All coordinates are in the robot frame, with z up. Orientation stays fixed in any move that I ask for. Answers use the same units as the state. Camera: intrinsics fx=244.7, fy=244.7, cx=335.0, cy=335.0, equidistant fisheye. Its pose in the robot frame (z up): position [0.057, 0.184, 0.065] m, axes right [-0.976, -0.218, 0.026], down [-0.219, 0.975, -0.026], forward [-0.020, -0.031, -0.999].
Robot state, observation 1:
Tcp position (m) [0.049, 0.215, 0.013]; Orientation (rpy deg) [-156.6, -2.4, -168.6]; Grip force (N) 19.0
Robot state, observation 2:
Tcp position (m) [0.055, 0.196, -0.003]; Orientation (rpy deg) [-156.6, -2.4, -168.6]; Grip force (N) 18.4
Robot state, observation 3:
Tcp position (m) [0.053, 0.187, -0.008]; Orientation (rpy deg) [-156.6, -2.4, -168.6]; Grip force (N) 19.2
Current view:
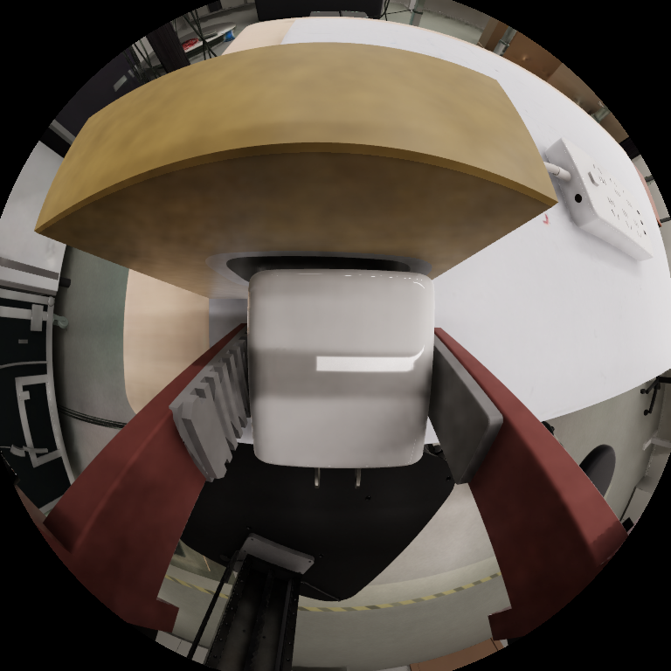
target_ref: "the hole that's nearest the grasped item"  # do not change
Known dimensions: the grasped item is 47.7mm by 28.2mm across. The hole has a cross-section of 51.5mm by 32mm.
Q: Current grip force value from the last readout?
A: 19.2 N
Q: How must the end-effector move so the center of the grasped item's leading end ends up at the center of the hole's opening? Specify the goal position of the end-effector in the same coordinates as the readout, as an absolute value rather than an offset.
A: [0.060, 0.186, -0.014]
